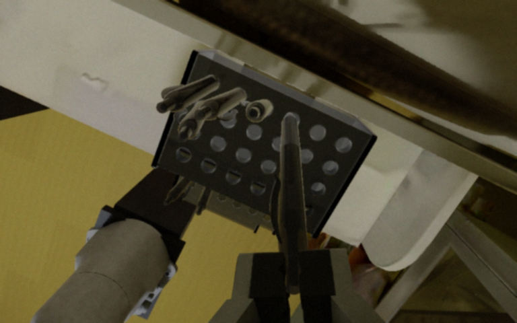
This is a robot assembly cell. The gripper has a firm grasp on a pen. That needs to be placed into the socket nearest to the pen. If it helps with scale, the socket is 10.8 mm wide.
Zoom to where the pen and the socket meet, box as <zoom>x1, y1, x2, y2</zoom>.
<zoom>230, 60, 330, 160</zoom>
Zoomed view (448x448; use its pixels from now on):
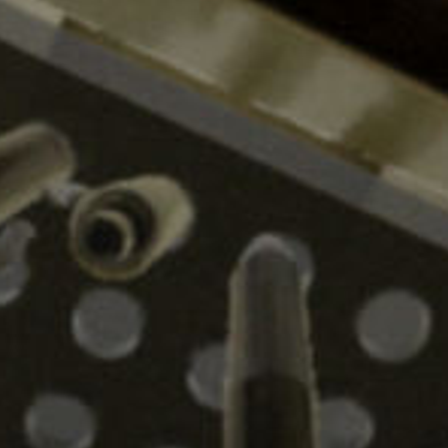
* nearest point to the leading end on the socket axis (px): (277, 283)

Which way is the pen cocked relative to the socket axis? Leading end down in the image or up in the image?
up
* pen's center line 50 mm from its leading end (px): (270, 393)

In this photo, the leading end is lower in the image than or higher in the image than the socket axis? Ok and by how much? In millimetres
higher, 6.0 mm

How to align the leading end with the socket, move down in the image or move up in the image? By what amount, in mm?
down, 6.0 mm

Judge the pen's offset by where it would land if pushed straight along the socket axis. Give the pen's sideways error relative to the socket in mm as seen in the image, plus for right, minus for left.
-1.8 mm

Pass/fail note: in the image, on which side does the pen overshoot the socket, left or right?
Left
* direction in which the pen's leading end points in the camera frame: [0.07, -0.49, 0.87]

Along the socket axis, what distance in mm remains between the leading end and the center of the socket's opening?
Unclear when looking along the axis: about 4 to 28 mm. A look from the side would settle it.
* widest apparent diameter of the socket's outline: 71 px
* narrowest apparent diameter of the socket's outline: 68 px
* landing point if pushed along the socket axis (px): (265, 234)
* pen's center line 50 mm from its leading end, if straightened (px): (275, 319)
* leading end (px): (266, 244)
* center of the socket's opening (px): (275, 272)
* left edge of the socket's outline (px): (240, 272)
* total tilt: 11°
